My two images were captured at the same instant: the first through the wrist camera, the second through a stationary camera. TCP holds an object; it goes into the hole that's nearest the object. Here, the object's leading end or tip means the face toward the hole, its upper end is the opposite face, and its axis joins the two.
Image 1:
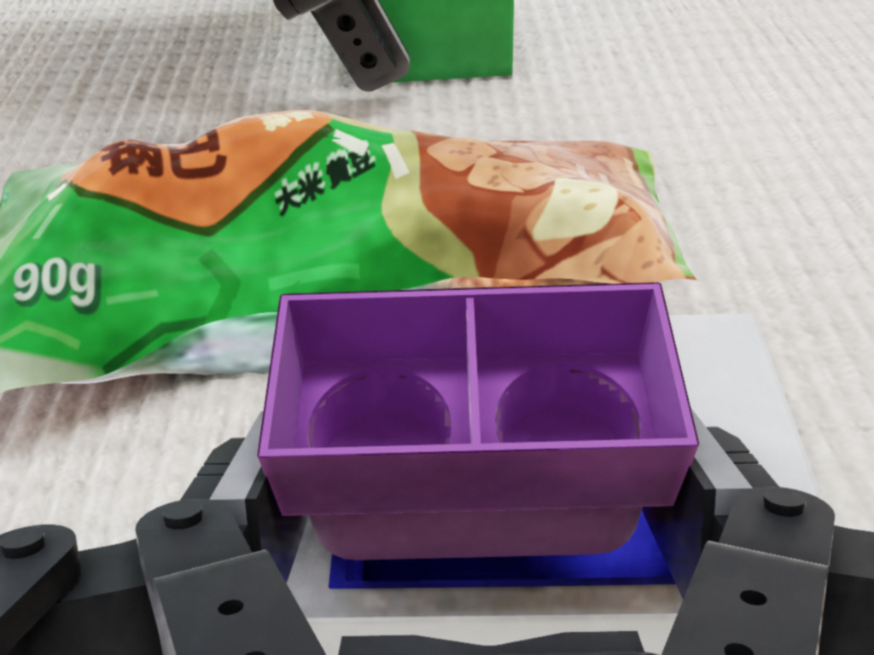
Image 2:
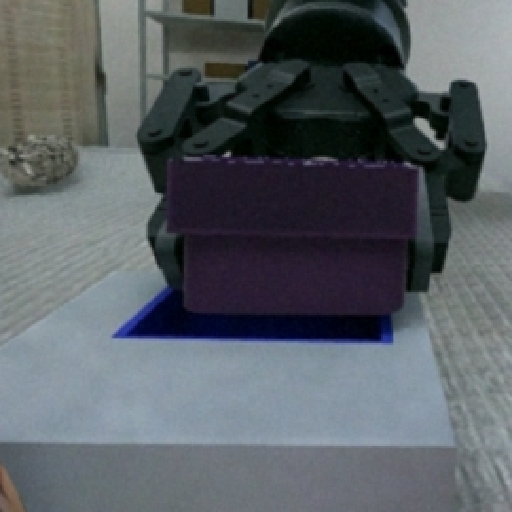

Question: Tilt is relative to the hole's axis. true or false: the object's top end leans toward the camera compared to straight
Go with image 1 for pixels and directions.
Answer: true
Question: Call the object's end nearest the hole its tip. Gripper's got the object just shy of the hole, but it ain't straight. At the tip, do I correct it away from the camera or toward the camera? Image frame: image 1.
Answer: Toward
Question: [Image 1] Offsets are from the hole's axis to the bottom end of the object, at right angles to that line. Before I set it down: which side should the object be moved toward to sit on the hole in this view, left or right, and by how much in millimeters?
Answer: Right, 8.5 millimeters
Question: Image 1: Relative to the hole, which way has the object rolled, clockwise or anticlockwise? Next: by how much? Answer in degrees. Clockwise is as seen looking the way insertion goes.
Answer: anticlockwise, 1°
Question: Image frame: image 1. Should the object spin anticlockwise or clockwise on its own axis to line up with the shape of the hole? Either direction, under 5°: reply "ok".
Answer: ok
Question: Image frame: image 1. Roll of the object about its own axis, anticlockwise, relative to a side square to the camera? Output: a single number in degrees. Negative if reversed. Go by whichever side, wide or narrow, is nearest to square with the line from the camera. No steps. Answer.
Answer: 2
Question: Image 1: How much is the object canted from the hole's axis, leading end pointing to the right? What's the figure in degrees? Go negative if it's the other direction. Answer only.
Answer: -1
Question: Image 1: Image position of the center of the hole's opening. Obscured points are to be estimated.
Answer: (518, 500)
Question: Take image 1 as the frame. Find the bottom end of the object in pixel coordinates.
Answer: (473, 487)
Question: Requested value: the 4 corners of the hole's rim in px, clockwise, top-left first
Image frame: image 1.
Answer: (358, 435), (671, 429), (705, 576), (344, 581)
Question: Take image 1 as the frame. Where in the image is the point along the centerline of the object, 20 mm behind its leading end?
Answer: (473, 430)
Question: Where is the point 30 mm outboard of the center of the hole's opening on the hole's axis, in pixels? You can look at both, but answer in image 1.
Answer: (522, 400)
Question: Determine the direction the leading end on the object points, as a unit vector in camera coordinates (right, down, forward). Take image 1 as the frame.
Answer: [0.04, 0.63, 0.77]
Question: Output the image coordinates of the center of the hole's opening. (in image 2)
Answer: (270, 307)
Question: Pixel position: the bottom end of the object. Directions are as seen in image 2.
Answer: (299, 295)
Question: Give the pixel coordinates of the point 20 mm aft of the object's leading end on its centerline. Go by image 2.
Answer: (301, 227)
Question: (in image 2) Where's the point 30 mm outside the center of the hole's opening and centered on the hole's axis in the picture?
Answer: (272, 207)
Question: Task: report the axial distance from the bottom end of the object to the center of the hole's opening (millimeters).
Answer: 4.1 mm
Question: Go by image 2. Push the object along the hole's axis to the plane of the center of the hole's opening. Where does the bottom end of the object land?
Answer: (299, 309)
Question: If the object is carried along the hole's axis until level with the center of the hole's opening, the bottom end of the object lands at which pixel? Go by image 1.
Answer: (473, 499)
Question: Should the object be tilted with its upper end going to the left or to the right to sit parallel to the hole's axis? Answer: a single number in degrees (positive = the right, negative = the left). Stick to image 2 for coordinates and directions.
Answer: 0
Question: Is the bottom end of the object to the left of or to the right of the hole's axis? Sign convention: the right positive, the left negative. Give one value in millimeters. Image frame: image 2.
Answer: 8.3
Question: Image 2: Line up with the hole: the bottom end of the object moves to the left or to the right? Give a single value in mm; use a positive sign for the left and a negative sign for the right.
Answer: 8.3
